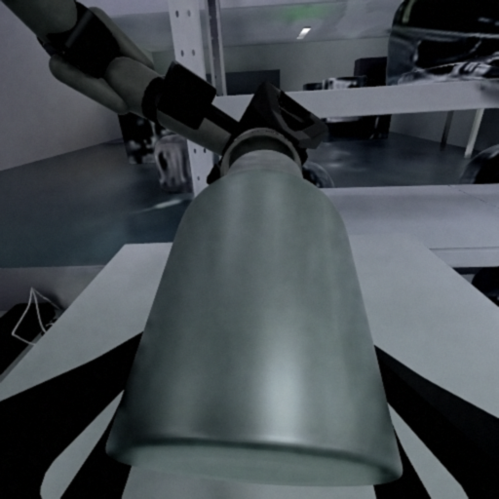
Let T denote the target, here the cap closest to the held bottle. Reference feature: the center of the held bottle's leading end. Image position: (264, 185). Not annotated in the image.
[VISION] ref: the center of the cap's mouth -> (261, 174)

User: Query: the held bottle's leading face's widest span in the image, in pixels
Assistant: 78 px
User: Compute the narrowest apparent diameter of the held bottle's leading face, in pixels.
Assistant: 65 px
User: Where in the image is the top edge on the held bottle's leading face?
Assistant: (264, 149)
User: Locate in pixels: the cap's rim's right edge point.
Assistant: (298, 175)
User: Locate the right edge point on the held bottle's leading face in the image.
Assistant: (303, 186)
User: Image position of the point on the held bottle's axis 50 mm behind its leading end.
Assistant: (260, 254)
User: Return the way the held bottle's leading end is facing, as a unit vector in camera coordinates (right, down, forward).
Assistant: [0.06, -0.73, 0.68]
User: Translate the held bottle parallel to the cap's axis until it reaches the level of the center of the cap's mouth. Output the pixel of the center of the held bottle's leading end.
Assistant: (264, 174)
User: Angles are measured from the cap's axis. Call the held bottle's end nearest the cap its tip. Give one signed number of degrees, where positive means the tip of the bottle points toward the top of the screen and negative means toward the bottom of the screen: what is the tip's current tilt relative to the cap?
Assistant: 20
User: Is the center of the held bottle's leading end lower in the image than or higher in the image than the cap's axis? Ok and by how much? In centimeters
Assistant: 0.0 cm
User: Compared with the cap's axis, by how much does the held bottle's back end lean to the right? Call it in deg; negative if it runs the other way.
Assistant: -1
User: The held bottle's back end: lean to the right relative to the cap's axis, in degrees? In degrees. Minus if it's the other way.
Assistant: -1
